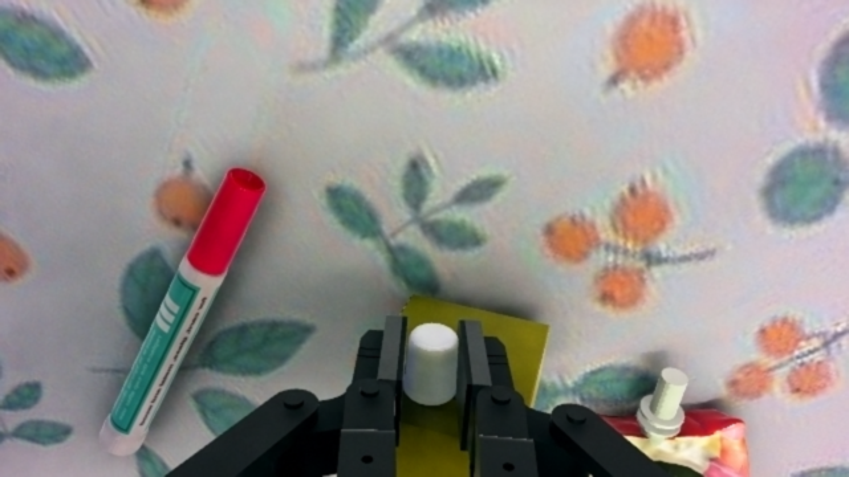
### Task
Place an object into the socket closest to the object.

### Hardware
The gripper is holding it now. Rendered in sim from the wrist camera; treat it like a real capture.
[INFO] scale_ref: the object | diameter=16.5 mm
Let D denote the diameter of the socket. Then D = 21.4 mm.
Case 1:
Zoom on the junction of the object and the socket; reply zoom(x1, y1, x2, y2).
zoom(350, 300, 490, 440)
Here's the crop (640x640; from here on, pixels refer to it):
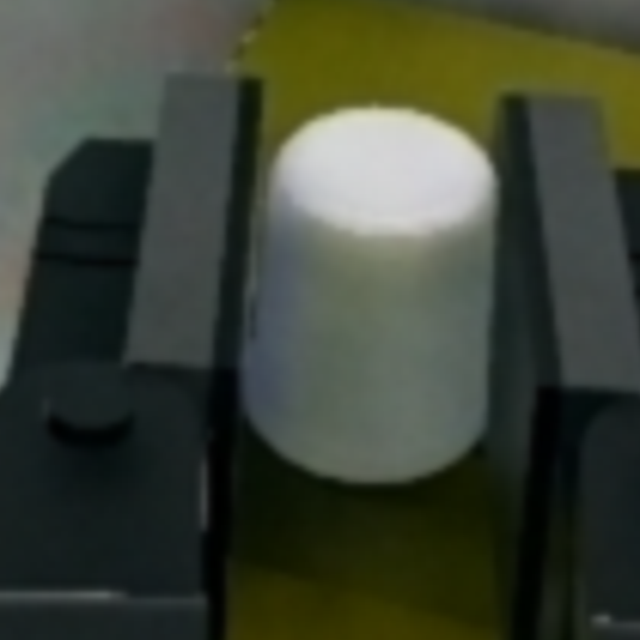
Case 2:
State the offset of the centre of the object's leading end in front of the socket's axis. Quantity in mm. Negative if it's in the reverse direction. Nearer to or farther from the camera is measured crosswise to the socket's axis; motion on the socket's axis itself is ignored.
4
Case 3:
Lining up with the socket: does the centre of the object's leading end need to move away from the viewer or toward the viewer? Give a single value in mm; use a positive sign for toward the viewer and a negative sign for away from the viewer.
-4
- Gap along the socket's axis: 3 mm
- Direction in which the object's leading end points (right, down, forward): [-0.05, 0.87, 0.50]
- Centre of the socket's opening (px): [398, 398]
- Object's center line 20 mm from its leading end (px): [385, 163]
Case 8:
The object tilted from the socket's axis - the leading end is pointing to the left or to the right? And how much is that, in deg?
Right, 1°
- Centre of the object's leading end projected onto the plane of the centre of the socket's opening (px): [363, 433]
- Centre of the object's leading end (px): [367, 398]
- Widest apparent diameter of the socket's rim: 310 px
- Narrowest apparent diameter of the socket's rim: 203 px
